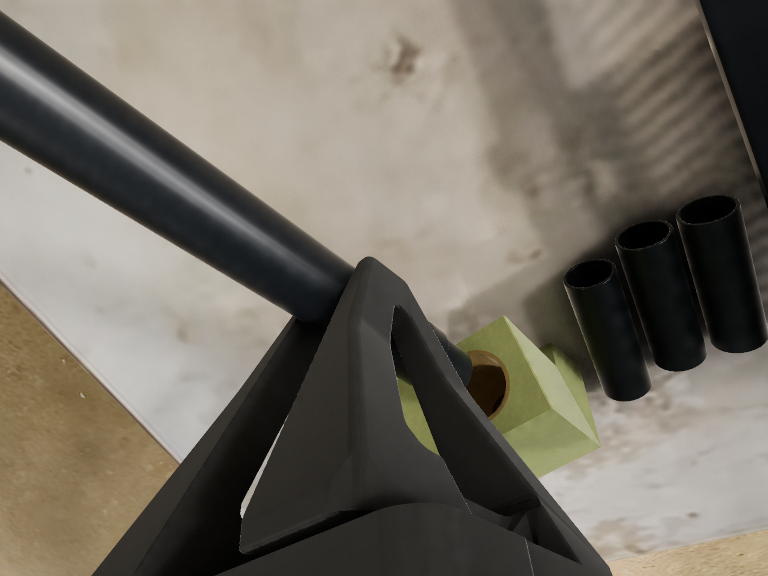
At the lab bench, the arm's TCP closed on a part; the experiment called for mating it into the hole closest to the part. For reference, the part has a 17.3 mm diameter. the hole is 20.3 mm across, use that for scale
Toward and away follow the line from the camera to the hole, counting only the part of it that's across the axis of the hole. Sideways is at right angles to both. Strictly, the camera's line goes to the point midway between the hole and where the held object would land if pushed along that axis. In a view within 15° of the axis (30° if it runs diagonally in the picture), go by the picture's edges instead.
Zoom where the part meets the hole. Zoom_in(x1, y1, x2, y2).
zoom_in(250, 160, 590, 500)
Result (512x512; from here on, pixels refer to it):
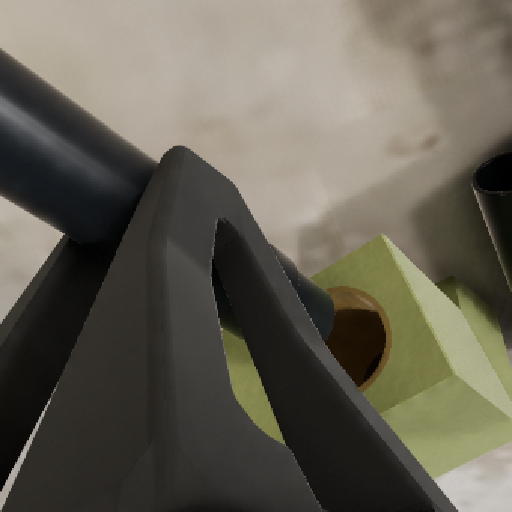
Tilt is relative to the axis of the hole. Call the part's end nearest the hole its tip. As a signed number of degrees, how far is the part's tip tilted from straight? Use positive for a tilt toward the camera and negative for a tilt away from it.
+12°
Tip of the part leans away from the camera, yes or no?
No
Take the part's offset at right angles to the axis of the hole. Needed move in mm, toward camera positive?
4.3 mm
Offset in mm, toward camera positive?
-4.3 mm
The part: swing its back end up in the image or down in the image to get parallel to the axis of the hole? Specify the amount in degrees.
0°
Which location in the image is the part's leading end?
(302, 322)
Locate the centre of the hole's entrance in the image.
(335, 342)
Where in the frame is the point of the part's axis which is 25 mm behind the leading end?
(215, 266)
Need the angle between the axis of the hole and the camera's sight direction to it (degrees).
30
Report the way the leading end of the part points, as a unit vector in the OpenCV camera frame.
[0.66, 0.48, 0.57]
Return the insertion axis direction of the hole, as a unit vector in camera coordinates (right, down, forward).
[0.54, 0.41, 0.73]
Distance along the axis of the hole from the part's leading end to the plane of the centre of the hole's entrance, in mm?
6.8 mm
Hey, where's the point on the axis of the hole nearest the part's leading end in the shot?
(319, 332)
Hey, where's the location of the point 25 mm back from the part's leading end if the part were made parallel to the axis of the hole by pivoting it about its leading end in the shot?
(234, 278)
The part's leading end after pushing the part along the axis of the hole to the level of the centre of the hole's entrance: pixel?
(317, 333)
